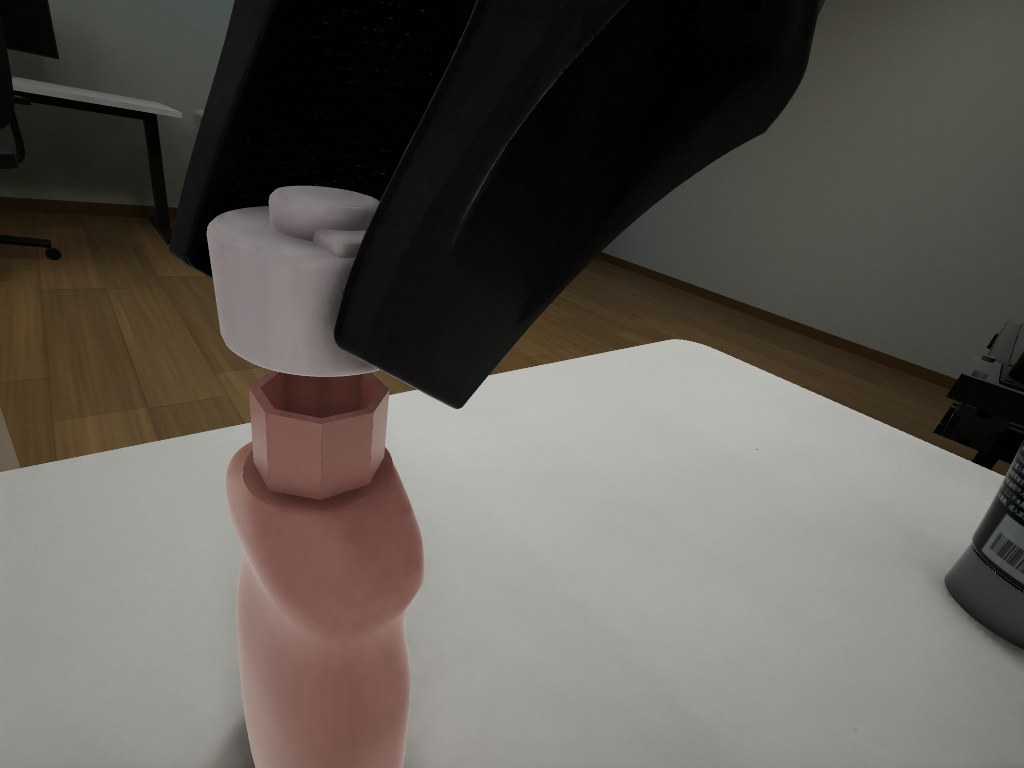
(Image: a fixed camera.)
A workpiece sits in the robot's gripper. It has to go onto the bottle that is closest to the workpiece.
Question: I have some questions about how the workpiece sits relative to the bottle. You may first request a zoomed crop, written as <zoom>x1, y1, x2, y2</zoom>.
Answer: <zoom>80, 120, 500, 540</zoom>
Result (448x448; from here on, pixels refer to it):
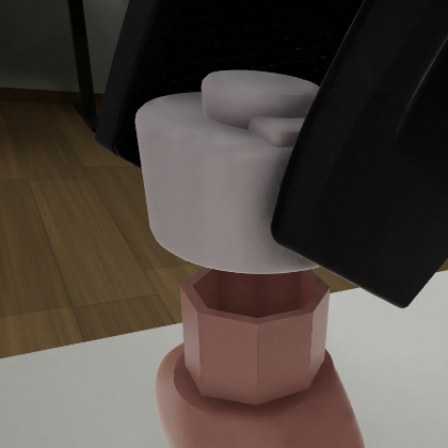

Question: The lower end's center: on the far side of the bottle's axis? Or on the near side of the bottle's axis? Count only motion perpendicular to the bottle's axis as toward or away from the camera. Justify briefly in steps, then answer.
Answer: Lower end at [265, 229], bottle at [257, 286]
Gap along the axis ≈ 11.1 mm
Pushed straight on, it lands at [263, 303]
Its miss has a component of 17.1 px to the near side
Scale that way ≈ 3.48 px/mm
Offset = 17.1 / 3.48 = 4.9 mm
So: near side

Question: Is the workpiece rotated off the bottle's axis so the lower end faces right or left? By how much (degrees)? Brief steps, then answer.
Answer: Lower end at [265, 229]
10 mm back along its center line: [263, 153]
If it were straight, that would be at [267, 152]
The difference has a component of 3.4 px left
At about 8.96 px/mm, that's 3.4 / 8.96 = 0.4 mm
Its tail end leans asin(0.4 / 10) = 2° that way, so its lower end points right
So: 2° right

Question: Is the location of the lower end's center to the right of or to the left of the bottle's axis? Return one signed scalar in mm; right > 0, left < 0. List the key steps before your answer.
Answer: Lower end at [265, 229], bottle at [257, 286]
Gap along the axis ≈ 11.1 mm
Pushed straight on, it lands at [263, 303]
Its miss has a component of 6.6 px right
Scale that way ≈ 7.55 px/mm
Offset = 6.6 / 7.55 = 0.9 mm
So: 0.9

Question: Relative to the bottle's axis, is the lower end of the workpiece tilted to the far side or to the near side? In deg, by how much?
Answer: 2° to the far side

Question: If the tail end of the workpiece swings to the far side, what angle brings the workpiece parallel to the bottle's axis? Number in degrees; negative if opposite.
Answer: 2
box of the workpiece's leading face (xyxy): [151, 193, 364, 278]
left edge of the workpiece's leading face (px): [152, 227]
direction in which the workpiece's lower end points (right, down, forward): [-0.16, 0.86, 0.48]
